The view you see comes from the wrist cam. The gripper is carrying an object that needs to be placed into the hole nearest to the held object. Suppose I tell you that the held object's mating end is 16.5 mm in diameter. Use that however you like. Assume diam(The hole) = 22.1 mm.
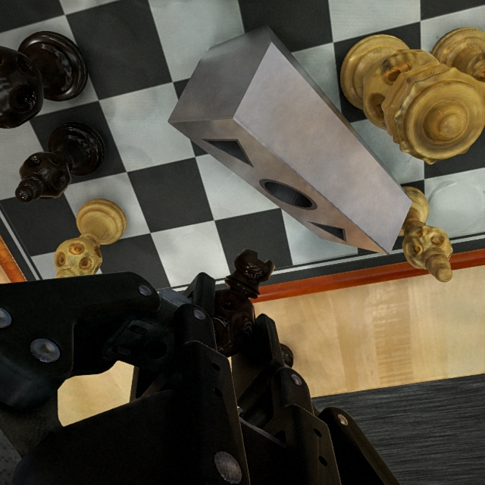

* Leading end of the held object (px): (257, 257)
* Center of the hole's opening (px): (287, 195)
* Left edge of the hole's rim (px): (264, 183)
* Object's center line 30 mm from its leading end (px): (224, 322)
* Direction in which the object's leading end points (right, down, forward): [0.45, -0.85, 0.28]
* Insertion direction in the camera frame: [0.43, -0.89, 0.13]
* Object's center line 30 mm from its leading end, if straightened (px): (226, 323)
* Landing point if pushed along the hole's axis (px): (287, 195)
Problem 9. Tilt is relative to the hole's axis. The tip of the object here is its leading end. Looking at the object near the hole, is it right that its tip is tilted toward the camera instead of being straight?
No
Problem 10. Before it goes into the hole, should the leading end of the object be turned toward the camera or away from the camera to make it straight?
toward
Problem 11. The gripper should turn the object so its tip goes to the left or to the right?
So the tip goes to the left.
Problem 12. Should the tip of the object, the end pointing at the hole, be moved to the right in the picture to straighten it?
No
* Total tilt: 9°
